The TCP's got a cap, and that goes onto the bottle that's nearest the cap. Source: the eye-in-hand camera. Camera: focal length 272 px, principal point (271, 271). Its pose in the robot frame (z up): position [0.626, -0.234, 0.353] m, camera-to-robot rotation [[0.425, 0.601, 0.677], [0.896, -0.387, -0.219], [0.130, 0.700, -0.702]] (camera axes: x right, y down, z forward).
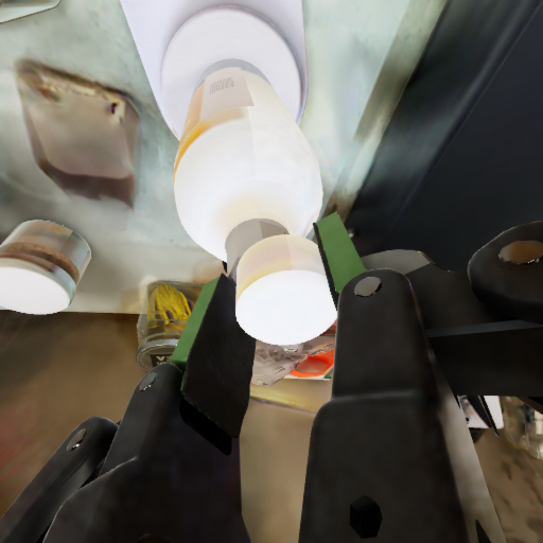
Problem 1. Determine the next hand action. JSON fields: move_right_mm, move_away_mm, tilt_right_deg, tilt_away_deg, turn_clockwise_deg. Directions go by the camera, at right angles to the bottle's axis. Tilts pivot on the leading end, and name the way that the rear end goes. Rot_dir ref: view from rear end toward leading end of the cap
{"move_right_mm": -7.2, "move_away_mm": 4.9, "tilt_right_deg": 2, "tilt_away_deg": 6, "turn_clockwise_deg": 0}
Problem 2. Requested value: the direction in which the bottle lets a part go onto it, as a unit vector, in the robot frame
[0.00, 0.00, -1.00]
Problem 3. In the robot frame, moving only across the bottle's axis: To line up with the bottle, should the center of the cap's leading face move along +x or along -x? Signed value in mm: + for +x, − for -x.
2.5
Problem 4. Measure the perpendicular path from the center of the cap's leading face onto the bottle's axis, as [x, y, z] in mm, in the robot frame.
[2.5, -8.4, 0.0]
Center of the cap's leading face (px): (282, 273)
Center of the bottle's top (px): (263, 275)
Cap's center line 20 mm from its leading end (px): (289, 315)
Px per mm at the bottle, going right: 2.6
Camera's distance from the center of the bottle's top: 10.6 cm
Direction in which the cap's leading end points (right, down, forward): [-0.08, -0.63, 0.77]
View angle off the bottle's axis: 45.9 deg
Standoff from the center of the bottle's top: 5.8 mm
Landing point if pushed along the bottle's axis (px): (280, 262)
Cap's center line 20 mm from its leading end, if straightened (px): (292, 318)
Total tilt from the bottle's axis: 6.3 deg
